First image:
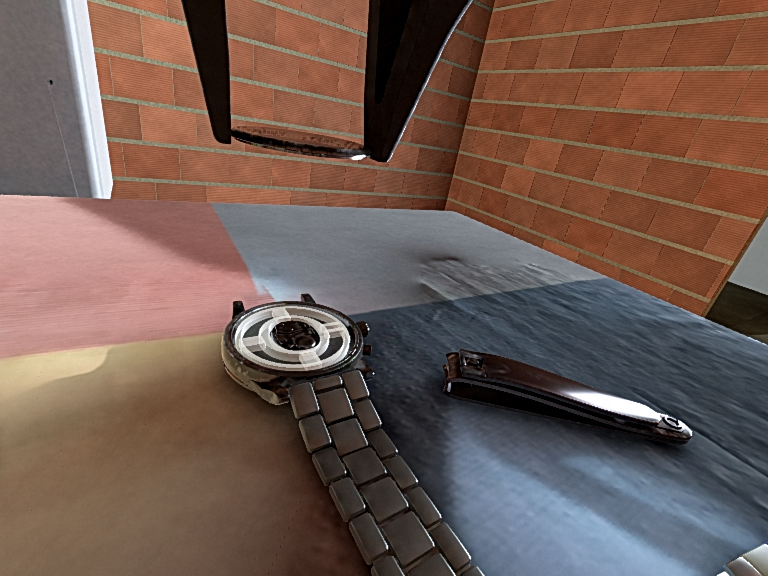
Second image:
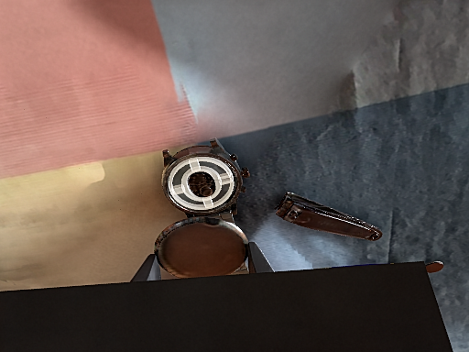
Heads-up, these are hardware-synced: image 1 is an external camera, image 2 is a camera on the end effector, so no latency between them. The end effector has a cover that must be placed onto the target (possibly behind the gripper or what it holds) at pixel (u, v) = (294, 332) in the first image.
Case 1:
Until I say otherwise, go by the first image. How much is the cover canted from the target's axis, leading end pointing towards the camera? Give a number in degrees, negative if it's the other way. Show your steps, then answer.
If it were straight, the cover would be seen about 85° from end-on
It's seen about 84° from end-on
Its tail end leans 85 - 84 = 1° closer to the camera, so its leading end points farther from the camera
So: -1
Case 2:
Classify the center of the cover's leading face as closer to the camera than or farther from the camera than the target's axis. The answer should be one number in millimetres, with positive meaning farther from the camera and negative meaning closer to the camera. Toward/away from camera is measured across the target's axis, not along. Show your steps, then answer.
The first image: leading end at (303,146), target at (294,332)
The second image: leading end at (202,249), target at (201,186)
Let g be the gap along the axis, d the offset away from the first image's camera, and s the offset to the right in the first image
s ≈ -1.5 mm
In the first image it looks 52.5 mm out along the axis: 0.84 g + 0.54 d = 52.5
In the second image it looks 26.3 mm out along the axis: 0.62 g - 0.78 d + 0.09 s = 26.3
Solving: g = 55.8 mm, d = 10.4 mm
So: 10.4
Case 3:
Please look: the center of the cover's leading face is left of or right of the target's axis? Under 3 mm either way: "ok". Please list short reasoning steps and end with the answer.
Leading end at (303,146), target at (294,332)
Gap along the axis ≈ 56.0 mm
Pushed straight on, it lands at (291,315)
Its miss has a component of 4.5 px left
Scale that way ≈ 3.06 px/mm
Offset = 4.5 / 3.06 = 1.5 mm
So: ok
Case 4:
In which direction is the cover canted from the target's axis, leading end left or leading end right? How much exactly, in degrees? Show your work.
Leading end at (303,146)
10 mm back along its center line: (305,107)
If it were straight, that would be at (306,107)
The difference has a component of 0.5 px left
At about 3.81 px/mm, that's 0.5 / 3.81 = 0.1 mm
Its tail end leans asin(0.1 / 10) = 1° that way, so its leading end points right
So: right, 1°
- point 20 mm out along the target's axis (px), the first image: (299,276)
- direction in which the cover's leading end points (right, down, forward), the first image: [-0.16, 0.89, 0.43]
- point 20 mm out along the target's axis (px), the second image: (202,210)
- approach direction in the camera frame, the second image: [-0.08, -0.59, 0.80]
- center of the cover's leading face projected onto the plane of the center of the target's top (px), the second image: (200,170)
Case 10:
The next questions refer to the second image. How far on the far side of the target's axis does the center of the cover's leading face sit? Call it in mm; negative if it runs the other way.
-10.3
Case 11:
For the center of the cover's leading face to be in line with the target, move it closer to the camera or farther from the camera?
farther
